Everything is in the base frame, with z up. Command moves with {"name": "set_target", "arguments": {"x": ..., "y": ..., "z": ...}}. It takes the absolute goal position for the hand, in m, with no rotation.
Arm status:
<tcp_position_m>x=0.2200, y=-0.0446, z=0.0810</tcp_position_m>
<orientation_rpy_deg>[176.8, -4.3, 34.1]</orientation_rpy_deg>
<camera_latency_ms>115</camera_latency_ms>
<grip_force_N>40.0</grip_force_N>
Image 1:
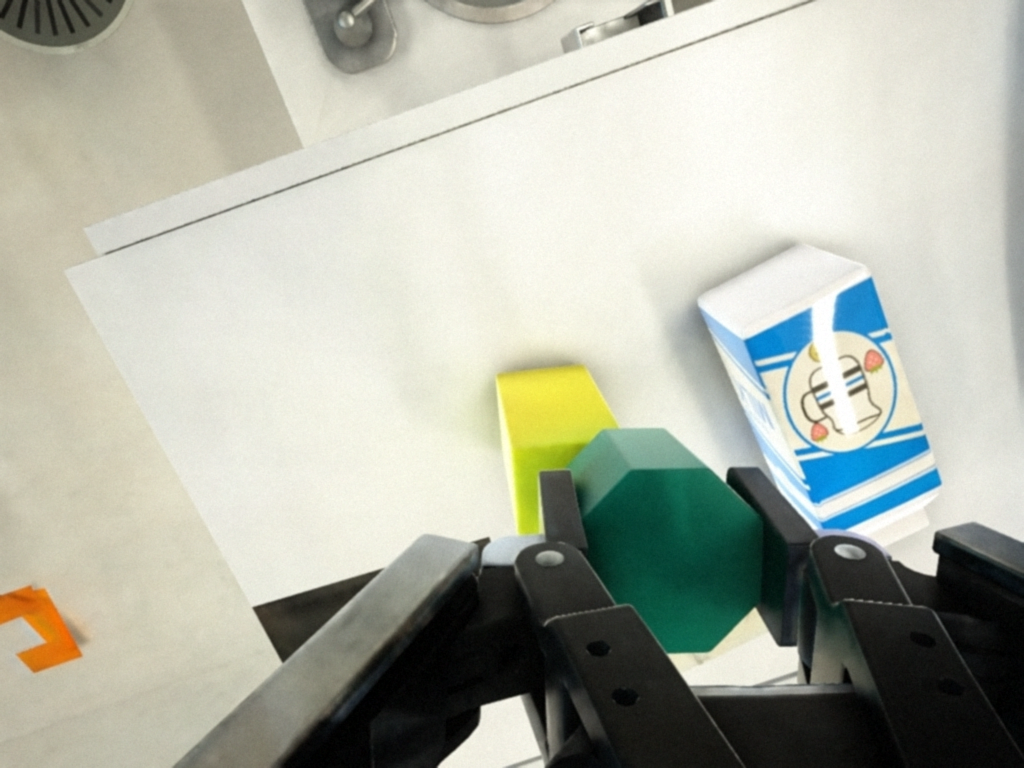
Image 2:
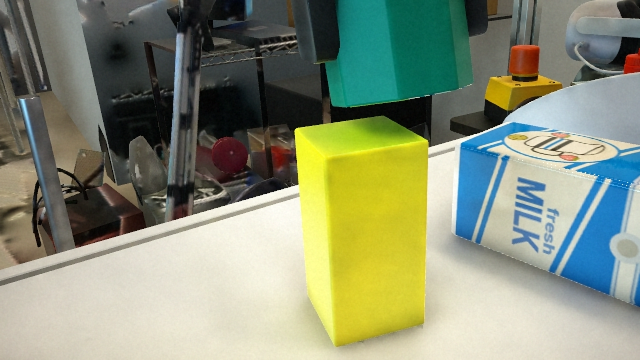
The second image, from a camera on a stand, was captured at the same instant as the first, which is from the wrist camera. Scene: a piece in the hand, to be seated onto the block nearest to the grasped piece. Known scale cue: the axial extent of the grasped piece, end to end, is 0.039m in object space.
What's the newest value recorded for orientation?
[176.8, -4.3, 34.1]
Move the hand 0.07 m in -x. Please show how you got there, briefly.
Now at x=0.2200, y=-0.0446, z=0.0810
Move by x=-0.0700, y=0.0000, z=0.0000
x: 0.2200 - 0.0700 = 0.1500
y: -0.0446 + 0.0000 = -0.0446
z: 0.0810 + 0.0000 = 0.0810
Final answer: {"name": "set_target", "arguments": {"x": 0.1500, "y": -0.0446, "z": 0.0810}}
